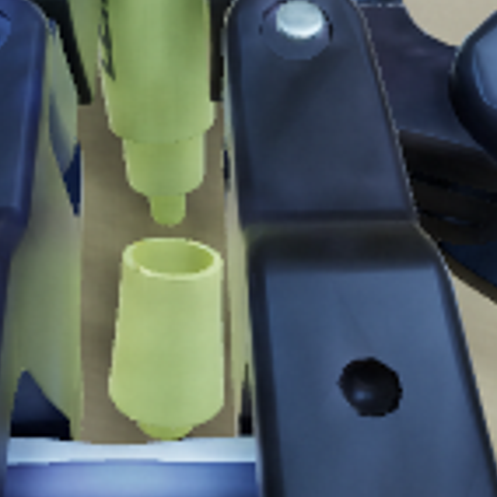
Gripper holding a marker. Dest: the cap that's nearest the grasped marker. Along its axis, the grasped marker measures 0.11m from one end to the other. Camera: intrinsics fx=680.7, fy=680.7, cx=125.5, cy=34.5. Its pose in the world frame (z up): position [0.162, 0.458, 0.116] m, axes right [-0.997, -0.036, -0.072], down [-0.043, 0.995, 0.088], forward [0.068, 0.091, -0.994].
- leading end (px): (169, 226)
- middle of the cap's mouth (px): (172, 256)
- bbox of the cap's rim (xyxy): [131, 240, 213, 274]
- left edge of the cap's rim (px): (131, 253)
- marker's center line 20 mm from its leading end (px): (161, 115)
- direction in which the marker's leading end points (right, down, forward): [0.08, 0.95, 0.31]
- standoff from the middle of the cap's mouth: 4 mm
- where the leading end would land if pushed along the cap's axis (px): (168, 249)
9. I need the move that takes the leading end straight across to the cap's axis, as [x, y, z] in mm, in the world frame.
[-0.6, 0.0, 2.9]
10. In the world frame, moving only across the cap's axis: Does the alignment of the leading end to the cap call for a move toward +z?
yes
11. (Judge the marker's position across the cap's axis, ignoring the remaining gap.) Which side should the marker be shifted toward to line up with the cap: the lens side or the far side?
the lens side
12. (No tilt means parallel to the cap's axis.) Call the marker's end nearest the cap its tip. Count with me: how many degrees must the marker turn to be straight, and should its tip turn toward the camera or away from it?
13 degrees, toward the camera.
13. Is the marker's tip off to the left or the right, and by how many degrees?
The right, 6°
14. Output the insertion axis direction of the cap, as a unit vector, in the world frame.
[0.00, 1.00, 0.00]
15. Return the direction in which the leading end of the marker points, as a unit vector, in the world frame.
[-0.10, 0.97, -0.23]
